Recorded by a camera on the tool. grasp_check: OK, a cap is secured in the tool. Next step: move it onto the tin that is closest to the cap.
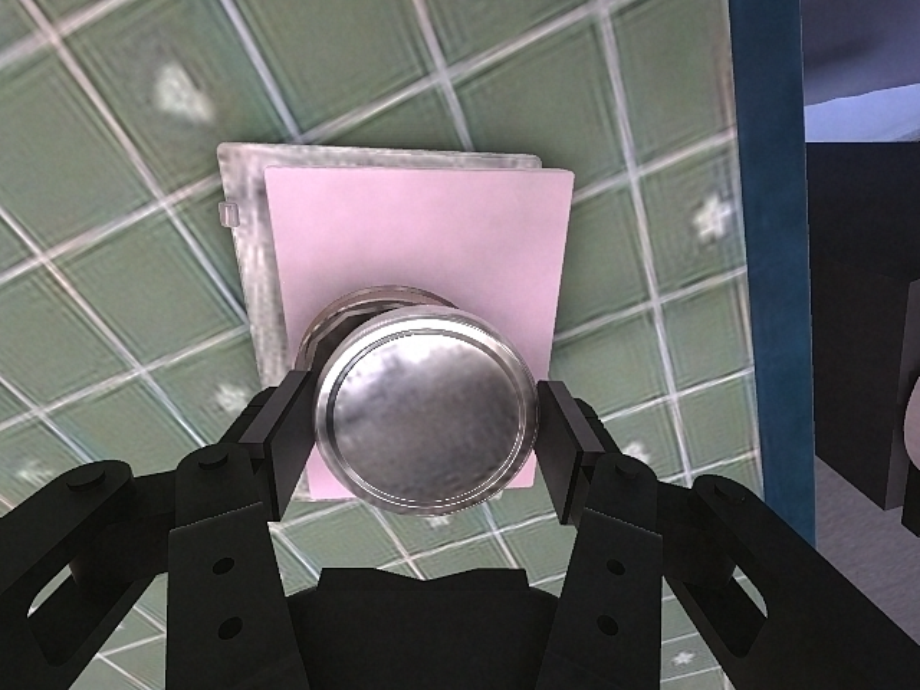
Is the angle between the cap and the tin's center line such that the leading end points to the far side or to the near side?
Far side
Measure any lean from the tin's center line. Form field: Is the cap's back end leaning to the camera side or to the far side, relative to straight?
The back end leans 9° to the camera side.
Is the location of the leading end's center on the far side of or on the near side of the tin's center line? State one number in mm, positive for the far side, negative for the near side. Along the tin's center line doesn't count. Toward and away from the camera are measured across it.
0.6
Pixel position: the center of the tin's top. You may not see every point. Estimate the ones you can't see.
(394, 390)
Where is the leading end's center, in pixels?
(428, 410)
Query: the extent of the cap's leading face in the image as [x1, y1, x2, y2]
[318, 305, 534, 500]
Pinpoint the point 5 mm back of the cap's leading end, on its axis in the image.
(427, 417)
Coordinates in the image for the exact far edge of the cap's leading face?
(418, 500)
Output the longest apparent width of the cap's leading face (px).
216 px
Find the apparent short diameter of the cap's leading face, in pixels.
195 px
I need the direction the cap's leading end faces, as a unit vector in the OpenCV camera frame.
[-0.06, -0.30, 0.95]
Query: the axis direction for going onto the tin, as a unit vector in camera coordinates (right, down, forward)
[-0.05, -0.44, 0.90]
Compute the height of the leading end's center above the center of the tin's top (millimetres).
8.5 mm
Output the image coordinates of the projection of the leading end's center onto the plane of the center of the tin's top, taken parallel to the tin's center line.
(428, 395)
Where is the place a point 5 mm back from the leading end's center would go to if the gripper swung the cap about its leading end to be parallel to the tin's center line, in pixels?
(427, 420)
